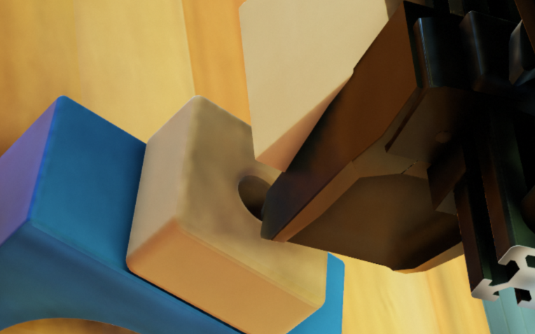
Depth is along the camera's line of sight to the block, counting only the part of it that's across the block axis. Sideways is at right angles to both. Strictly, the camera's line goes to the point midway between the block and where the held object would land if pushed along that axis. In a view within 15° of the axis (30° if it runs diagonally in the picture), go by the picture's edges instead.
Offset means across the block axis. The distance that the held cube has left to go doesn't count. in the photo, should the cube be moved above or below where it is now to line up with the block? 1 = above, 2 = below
2
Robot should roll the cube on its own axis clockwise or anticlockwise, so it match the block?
clockwise
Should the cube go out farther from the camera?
Yes
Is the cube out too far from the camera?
No
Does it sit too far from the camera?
No.
